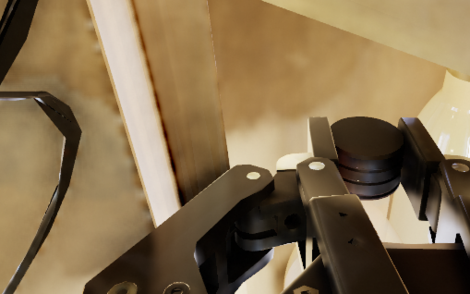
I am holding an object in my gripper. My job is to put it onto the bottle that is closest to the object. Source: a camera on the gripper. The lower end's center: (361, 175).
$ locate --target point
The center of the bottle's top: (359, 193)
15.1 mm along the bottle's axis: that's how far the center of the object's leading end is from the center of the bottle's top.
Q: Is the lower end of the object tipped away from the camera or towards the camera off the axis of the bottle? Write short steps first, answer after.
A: If it were straight, the object would be seen about 45° from end-on
It's seen about 54° from end-on
Its upper end leans 54 - 45 = 9° away from the camera, so its lower end points towards the camera
Final answer: Towards
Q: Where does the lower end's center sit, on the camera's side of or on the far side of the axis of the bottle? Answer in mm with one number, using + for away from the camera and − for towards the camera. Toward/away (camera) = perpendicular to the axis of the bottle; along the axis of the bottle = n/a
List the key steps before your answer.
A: Lower end at (361, 175), bottle at (359, 193)
Gap along the axis ≈ 15.1 mm
Pushed straight on, it lands at (358, 202)
Its miss has a component of 9.0 px towards the camera
Scale that way ≈ 1.79 px/mm
Offset = 9.0 / 1.79 = 5.0 mm
Final answer: -5.0
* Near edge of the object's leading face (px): (358, 200)
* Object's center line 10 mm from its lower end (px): (363, 154)
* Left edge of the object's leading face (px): (323, 170)
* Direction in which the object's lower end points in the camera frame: [0.00, 0.88, 0.48]
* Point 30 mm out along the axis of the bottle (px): (365, 138)
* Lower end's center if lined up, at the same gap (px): (362, 167)
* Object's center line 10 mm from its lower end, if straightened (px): (363, 156)
